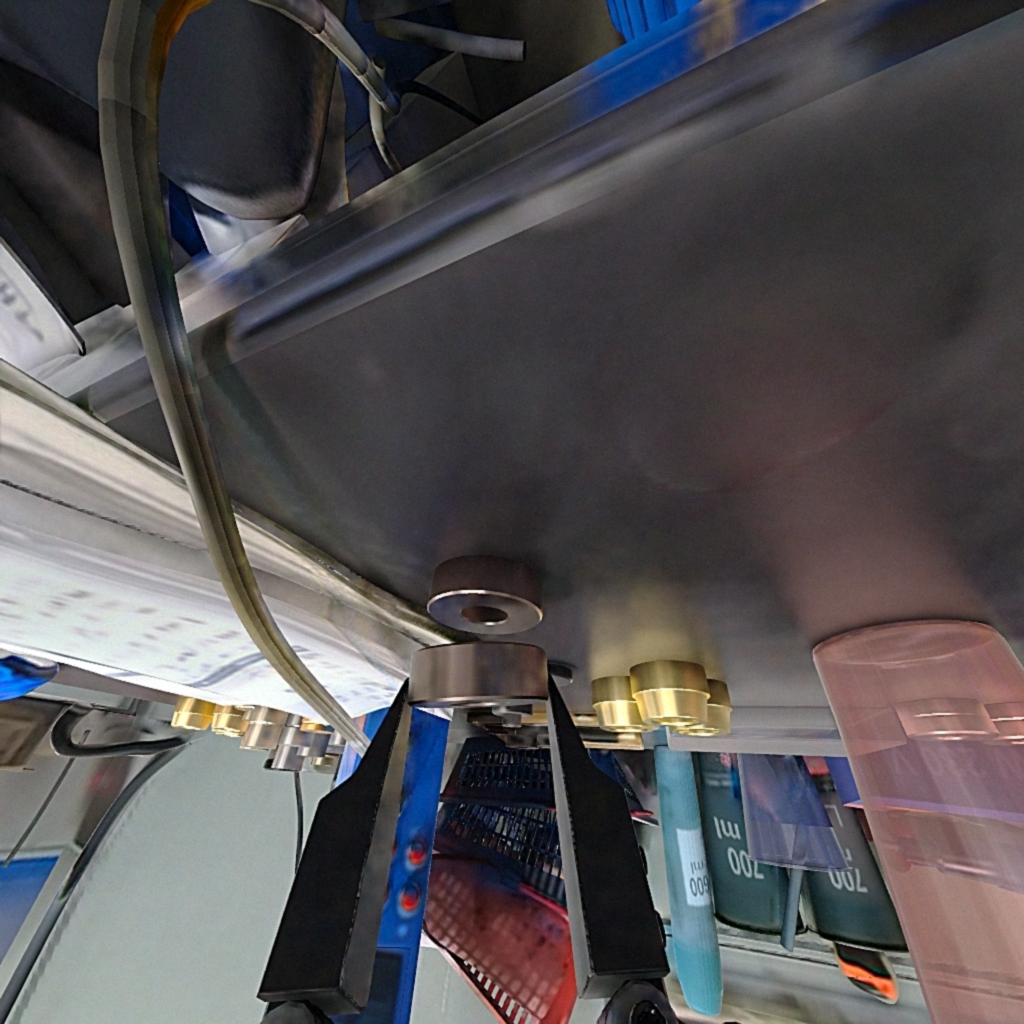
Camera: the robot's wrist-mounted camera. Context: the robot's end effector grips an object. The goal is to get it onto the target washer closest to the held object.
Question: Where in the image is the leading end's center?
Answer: (479, 653)
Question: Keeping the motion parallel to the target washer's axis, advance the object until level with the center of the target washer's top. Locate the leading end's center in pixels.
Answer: (484, 603)
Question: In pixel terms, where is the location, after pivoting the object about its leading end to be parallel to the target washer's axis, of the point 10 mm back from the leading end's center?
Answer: (475, 689)
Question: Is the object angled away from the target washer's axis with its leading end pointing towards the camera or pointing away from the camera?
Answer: Towards
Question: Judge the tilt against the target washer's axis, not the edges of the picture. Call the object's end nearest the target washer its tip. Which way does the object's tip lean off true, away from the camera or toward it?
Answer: Toward
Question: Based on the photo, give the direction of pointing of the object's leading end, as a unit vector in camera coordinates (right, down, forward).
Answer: [-0.04, -0.88, 0.48]
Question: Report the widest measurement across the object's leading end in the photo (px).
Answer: 134 px
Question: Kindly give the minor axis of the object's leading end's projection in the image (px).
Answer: 23 px
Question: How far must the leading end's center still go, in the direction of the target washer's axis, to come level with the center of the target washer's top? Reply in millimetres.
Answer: 15.8 mm
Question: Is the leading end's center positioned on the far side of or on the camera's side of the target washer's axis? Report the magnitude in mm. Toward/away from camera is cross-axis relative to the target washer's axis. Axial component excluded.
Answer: Camera's side, 11.0 mm
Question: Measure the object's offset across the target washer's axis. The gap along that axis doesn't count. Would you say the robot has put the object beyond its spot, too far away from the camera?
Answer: No
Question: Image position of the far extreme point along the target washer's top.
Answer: (482, 634)
